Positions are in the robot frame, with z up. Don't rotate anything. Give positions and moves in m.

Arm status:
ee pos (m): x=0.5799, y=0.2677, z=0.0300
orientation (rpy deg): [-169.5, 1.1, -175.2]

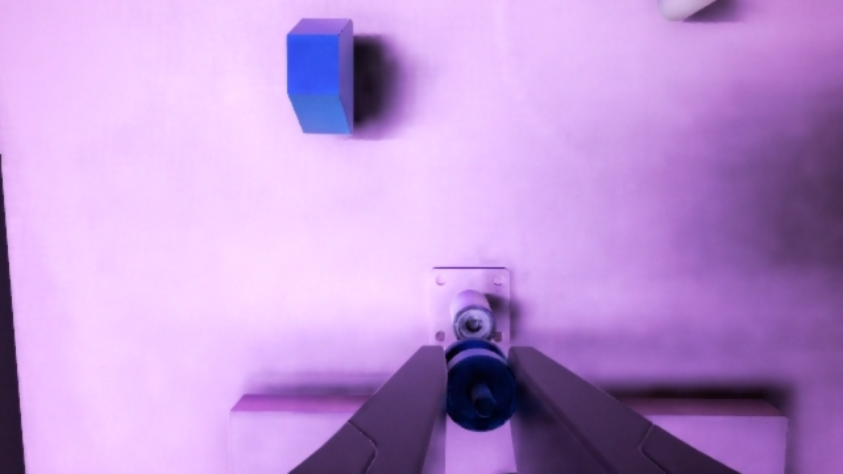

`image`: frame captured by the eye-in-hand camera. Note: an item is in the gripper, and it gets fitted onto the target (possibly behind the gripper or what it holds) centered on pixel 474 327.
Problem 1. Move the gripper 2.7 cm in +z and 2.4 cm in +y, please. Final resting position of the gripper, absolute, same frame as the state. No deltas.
x=0.5799, y=0.2917, z=0.0570
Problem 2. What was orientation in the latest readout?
[-169.5, 1.1, -175.2]
